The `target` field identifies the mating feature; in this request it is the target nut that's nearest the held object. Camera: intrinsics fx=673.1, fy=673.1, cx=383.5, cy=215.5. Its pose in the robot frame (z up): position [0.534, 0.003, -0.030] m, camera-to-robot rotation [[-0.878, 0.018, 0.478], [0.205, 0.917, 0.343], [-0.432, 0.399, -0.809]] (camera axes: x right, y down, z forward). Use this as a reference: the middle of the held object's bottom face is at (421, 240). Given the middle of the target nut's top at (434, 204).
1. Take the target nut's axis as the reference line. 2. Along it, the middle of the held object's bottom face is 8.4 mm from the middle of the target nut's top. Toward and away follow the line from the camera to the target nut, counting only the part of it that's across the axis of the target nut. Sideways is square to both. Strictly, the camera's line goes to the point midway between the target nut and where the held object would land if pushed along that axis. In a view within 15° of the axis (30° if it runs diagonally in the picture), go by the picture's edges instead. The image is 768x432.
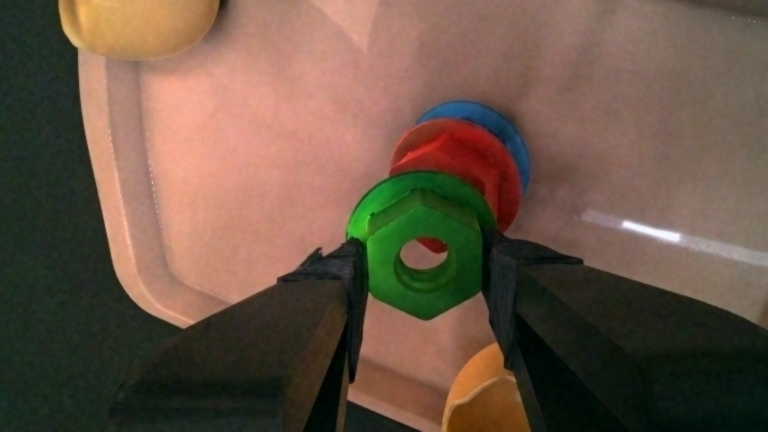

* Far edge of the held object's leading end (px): (379, 296)
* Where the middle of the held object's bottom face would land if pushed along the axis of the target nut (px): (435, 225)
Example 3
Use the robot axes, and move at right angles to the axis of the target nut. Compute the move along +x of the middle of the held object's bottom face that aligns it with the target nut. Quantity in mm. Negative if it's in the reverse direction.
-0.9
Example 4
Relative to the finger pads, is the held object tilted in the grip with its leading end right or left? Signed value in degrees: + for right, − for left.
0
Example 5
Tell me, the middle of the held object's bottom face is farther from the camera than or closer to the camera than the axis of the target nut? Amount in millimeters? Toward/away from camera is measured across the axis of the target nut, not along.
Farther, 4.1 mm
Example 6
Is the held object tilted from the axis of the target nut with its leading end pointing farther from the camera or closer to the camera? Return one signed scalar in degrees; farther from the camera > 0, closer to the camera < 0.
20
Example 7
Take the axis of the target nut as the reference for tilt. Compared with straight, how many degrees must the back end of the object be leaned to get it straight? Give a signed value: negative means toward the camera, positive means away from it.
+20°
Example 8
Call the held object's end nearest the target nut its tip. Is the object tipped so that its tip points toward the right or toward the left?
Its tip points toward the left.
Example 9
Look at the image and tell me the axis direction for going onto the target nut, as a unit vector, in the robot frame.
[0.00, 0.00, -1.00]
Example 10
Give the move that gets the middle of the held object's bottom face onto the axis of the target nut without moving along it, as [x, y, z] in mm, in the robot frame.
[-0.9, -5.3, 0.0]
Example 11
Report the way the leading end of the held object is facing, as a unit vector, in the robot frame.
[0.44, -0.02, -0.90]
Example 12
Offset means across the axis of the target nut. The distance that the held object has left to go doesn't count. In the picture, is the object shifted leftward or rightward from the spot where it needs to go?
It's shifted rightward.
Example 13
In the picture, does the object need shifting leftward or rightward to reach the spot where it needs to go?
It needs shifting leftward.
